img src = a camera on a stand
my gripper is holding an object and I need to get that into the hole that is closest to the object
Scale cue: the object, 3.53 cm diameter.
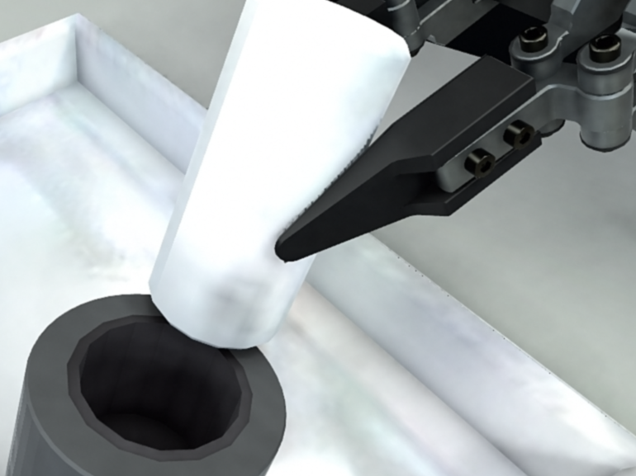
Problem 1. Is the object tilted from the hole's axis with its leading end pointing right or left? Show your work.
Leading end at (213, 305)
50 mm back along its center line: (284, 134)
If it were straight, that would be at (276, 135)
The difference has a component of 7.3 px right
At about 4.51 px/mm, that's 7.3 / 4.51 = 1.6 mm
Its rear end leans asin(1.6 / 50) = 2° that way, so its leading end points left
=> Left
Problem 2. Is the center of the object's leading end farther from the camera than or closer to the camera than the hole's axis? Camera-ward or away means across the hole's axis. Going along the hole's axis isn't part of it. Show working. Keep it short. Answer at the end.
Leading end at (213, 305), hole at (162, 379)
Gap along the axis ≈ 2.4 mm
Pushed straight in, it lands at (210, 312)
Its miss has a component of 79.2 px farther from the camera
Scale that way ≈ 2.84 px/mm
Offset = 79.2 / 2.84 = 27.9 mm
=> Farther
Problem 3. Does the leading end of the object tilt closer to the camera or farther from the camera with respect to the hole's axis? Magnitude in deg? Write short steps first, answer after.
Leading end at (213, 305)
50 mm back along its center line: (284, 134)
If it were straight, that would be at (276, 135)
The difference has a component of 3.7 px farther from the camera
At about 1.68 px/mm, that's 3.7 / 1.68 = 2.2 mm
Its rear end leans asin(2.2 / 50) = 3° that way, so its leading end points closer to the camera
=> 3° closer
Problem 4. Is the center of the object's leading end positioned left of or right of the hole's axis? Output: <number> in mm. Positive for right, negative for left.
5.4
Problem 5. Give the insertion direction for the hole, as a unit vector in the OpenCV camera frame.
[-0.30, 0.82, 0.48]
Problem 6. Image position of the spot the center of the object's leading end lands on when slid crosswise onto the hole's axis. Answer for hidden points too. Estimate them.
(165, 372)
